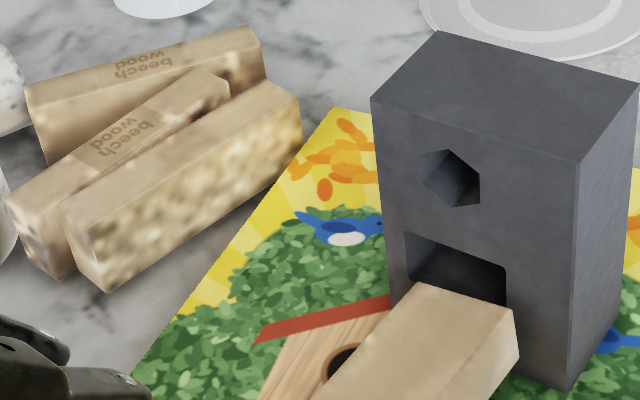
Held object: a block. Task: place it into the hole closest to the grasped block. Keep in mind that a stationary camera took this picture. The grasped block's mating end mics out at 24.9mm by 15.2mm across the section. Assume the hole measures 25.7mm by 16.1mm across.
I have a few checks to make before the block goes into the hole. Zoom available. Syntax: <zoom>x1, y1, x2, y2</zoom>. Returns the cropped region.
<zoom>350, 150, 600, 400</zoom>
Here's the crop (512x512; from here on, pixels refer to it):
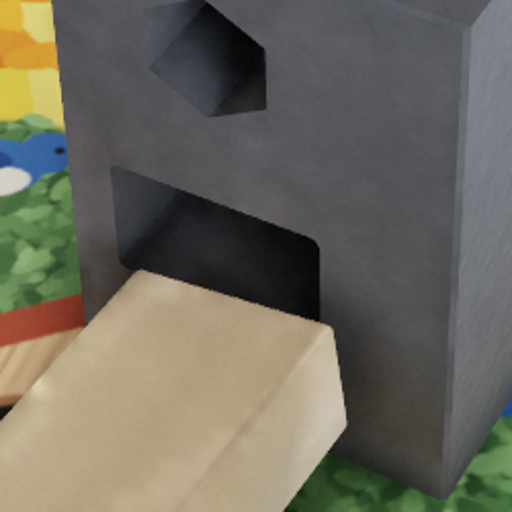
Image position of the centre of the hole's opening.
(214, 253)
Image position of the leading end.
(242, 344)
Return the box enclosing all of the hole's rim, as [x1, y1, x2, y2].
[109, 163, 320, 345]
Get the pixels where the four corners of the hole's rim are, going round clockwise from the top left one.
(109, 163), (319, 241), (320, 345), (118, 265)
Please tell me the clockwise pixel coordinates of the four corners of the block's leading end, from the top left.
(137, 264), (335, 323), (350, 425), (158, 363)
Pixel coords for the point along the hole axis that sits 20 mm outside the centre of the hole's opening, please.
(119, 374)
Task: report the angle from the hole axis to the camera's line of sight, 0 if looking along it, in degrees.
53°
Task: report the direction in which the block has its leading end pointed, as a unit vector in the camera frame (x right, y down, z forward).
[0.58, -0.57, 0.58]
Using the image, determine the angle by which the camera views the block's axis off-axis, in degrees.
54°
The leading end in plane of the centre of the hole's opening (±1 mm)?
no
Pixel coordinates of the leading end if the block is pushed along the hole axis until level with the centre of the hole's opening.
(261, 318)
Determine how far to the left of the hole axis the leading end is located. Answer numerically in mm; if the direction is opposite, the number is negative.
-8.4
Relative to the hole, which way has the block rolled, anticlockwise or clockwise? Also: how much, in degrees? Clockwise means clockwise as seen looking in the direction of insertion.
anticlockwise, 8°
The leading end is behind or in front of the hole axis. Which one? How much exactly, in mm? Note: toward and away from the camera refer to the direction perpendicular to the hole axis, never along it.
behind, 4.3 mm
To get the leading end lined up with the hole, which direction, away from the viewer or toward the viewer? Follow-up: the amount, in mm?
toward, 4.3 mm
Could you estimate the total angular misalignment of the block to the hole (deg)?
1°
